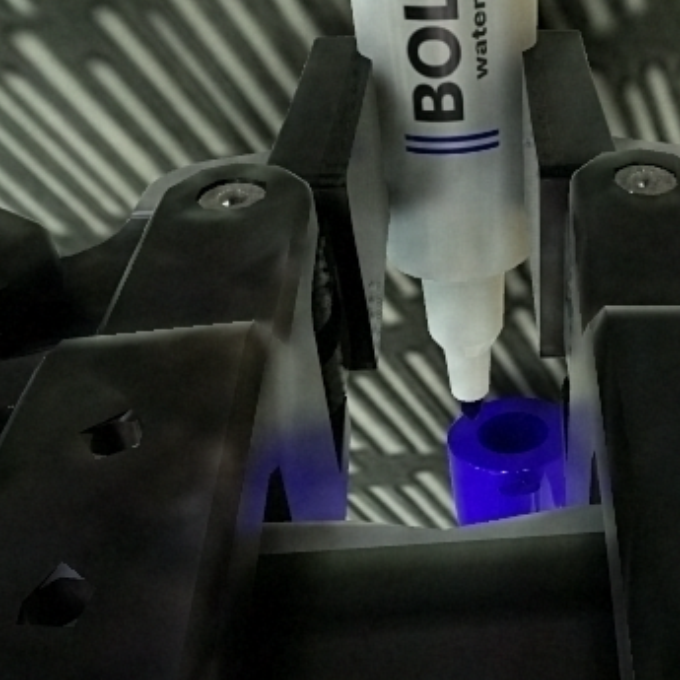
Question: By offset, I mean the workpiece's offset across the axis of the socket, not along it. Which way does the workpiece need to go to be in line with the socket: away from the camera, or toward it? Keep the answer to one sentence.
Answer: It needs to go away from the camera.

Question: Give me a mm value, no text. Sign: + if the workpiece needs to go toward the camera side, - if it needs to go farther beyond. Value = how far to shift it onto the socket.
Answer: -1

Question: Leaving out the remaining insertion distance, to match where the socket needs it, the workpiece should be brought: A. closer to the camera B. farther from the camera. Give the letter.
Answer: B

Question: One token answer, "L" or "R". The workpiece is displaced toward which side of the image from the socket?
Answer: L

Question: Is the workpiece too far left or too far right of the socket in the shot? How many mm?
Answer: Left, 7 mm

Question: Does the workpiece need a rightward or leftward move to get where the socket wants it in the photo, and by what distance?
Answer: Rightward, 7 mm
